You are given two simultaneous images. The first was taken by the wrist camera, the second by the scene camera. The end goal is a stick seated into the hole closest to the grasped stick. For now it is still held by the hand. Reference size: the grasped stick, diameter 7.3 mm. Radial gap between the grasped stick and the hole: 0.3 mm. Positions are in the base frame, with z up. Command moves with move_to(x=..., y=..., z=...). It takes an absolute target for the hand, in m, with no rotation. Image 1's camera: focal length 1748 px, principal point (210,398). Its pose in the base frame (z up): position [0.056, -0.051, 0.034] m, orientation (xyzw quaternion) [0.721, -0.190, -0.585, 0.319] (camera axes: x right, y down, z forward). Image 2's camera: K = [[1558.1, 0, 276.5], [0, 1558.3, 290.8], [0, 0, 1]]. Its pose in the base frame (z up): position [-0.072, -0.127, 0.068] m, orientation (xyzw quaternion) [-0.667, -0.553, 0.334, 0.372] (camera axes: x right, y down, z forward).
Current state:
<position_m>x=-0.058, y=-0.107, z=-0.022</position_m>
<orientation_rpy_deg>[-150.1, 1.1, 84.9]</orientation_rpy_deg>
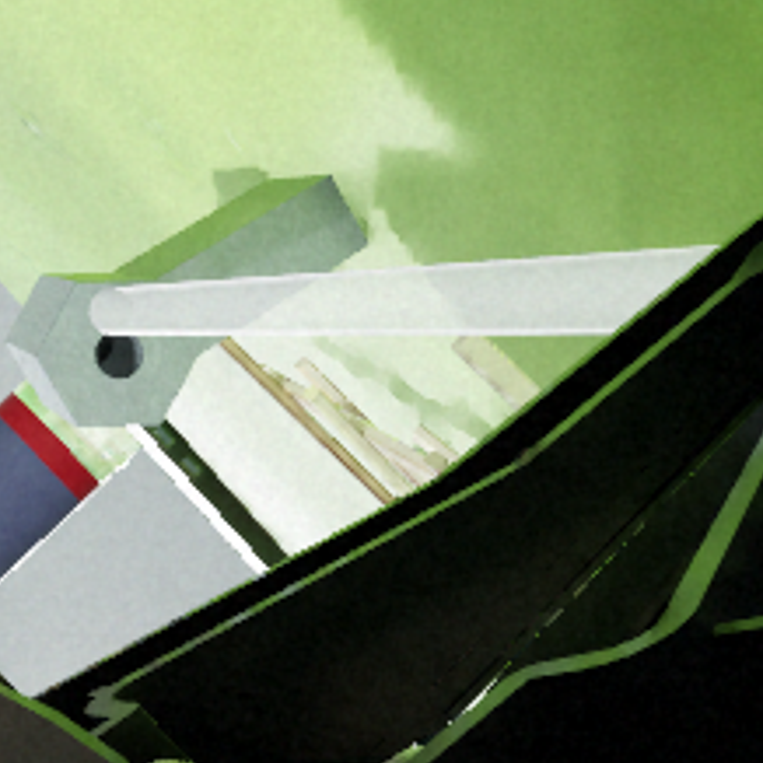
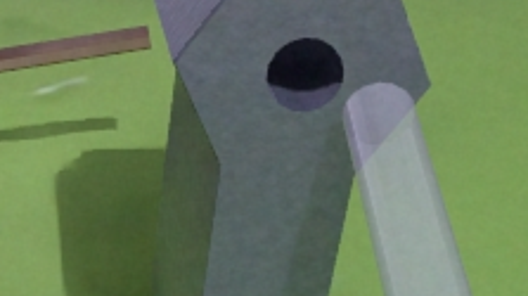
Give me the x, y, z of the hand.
x=-0.058, y=-0.107, z=-0.022
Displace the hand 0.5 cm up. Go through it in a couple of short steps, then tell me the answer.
Now at x=-0.058, y=-0.107, z=-0.022
Move by x=0.000, y=0.000, z=0.005
x: -0.058 + 0.000 = -0.058
y: -0.107 + 0.000 = -0.107
z: -0.022 + 0.005 = -0.017
So: move_to(x=-0.058, y=-0.107, z=-0.017)
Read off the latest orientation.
[-150.1, 1.1, 84.9]
